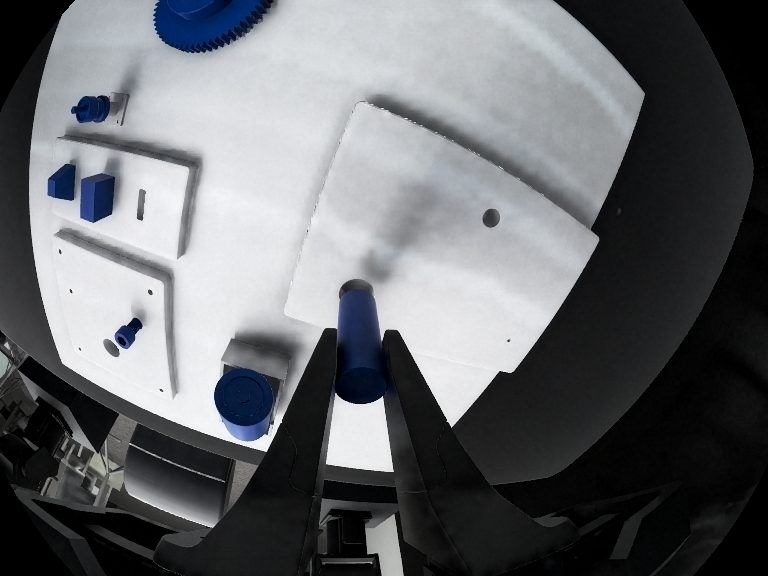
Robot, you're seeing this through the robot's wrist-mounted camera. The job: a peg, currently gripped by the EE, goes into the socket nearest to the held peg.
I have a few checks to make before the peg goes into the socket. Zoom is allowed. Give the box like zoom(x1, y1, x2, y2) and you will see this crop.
zoom(260, 220, 430, 390)
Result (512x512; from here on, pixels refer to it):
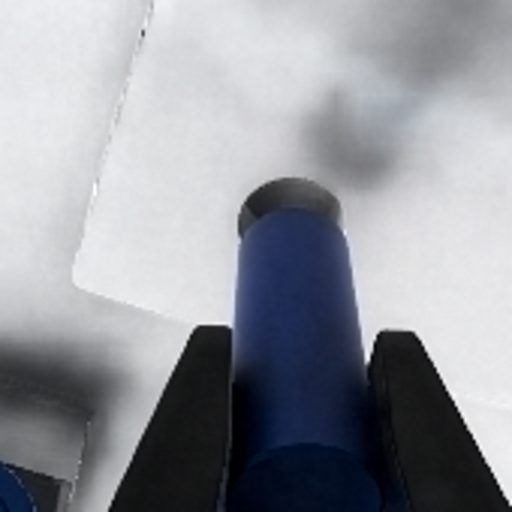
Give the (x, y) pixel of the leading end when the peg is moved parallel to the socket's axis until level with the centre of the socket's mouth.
(292, 214)
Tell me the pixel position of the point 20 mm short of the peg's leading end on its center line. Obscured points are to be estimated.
(296, 336)
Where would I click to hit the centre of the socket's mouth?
(291, 226)
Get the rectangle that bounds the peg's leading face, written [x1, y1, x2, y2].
[238, 206, 349, 302]
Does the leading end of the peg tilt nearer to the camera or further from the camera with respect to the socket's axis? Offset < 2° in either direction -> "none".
none
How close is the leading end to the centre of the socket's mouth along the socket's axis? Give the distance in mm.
12.5 mm
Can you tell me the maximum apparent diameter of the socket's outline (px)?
107
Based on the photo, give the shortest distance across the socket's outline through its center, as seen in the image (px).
92
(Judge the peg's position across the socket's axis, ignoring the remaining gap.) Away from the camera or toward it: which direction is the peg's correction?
Away from the camera.
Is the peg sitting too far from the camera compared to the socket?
No
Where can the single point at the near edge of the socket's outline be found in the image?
(290, 177)
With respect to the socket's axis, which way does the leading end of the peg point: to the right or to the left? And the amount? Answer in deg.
0°
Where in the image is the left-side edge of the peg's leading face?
(238, 258)
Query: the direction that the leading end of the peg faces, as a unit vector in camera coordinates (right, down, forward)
[-0.10, -0.45, 0.89]
